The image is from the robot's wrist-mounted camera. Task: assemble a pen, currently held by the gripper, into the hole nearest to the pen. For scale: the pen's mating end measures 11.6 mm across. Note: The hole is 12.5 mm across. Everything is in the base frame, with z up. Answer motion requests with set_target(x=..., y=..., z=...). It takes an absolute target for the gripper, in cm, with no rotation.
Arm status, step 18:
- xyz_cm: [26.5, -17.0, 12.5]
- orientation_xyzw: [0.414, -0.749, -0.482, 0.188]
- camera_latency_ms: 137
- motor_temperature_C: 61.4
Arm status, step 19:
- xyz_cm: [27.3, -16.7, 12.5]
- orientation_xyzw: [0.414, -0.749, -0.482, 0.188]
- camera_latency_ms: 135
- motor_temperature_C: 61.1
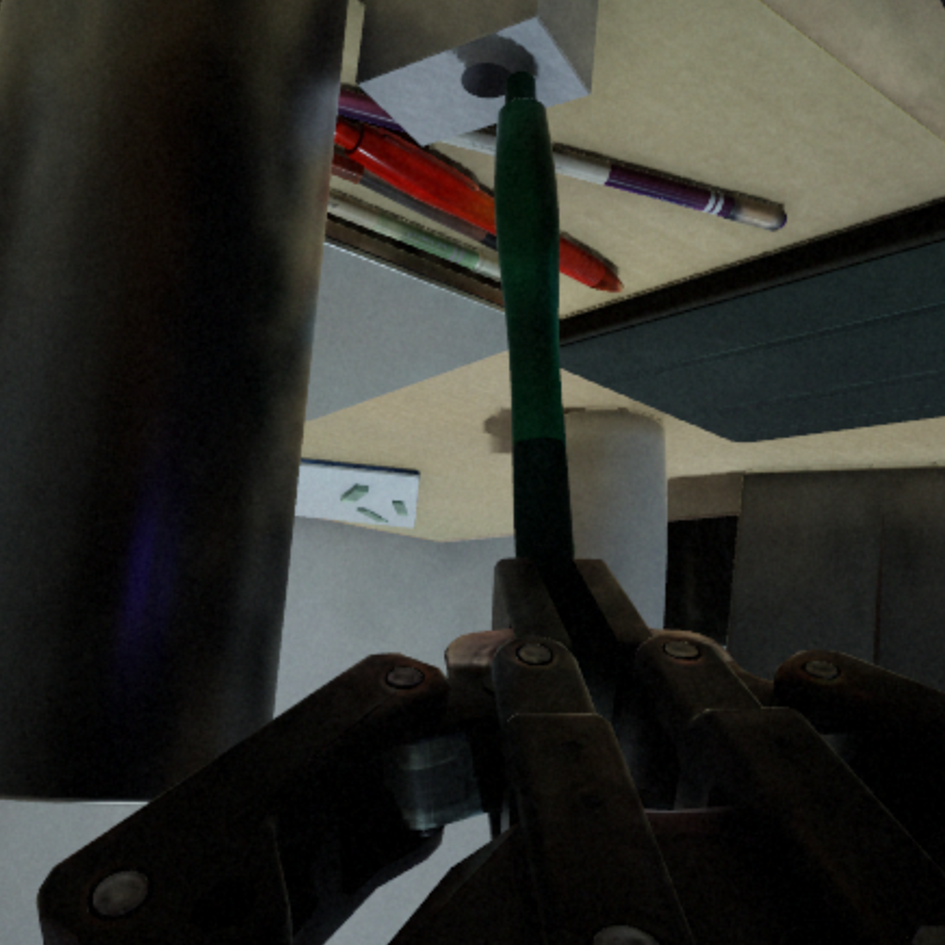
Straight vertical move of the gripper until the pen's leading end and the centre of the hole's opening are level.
set_target(x=27.3, y=-16.7, z=12.4)
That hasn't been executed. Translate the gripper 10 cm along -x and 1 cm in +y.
set_target(x=17.3, y=-15.7, z=12.5)
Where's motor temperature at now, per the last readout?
61.1 C
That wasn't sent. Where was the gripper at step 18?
[26.5, -17.0, 12.5]
